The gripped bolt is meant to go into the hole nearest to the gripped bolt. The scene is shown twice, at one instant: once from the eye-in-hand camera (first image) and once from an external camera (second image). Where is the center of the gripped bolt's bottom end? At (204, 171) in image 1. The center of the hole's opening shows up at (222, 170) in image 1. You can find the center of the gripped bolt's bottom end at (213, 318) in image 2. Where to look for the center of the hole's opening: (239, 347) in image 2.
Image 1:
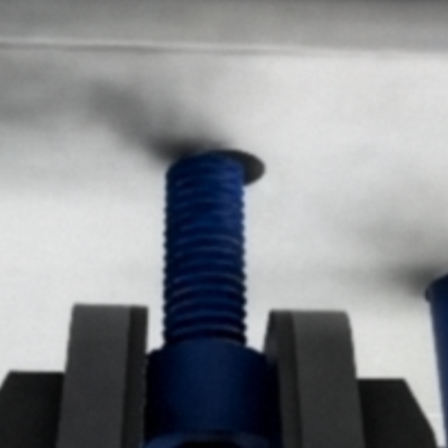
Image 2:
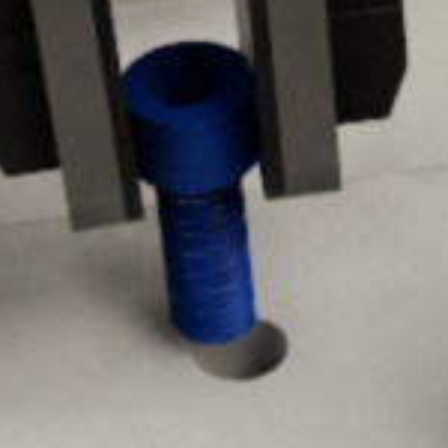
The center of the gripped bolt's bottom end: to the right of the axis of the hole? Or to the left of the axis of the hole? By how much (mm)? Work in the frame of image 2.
left, 2 mm

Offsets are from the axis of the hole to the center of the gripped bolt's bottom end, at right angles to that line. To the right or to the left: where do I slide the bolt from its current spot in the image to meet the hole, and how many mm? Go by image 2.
To the right, 2 mm

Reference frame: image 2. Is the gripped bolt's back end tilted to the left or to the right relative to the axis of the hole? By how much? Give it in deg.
0°

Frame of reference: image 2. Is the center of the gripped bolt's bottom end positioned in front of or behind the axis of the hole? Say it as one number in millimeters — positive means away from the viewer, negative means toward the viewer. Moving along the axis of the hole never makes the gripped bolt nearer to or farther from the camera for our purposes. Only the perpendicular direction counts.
3
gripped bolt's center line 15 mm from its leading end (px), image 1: (204, 310)
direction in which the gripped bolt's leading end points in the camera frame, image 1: [-0.03, -0.80, 0.59]
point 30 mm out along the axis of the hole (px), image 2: (214, 97)
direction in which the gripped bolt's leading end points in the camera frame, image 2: [0.11, 0.71, 0.70]
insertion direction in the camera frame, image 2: [0.11, 0.70, 0.71]
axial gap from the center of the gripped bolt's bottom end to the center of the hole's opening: 2 mm
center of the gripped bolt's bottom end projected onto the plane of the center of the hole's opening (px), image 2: (214, 331)
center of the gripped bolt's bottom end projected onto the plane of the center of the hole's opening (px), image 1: (204, 157)
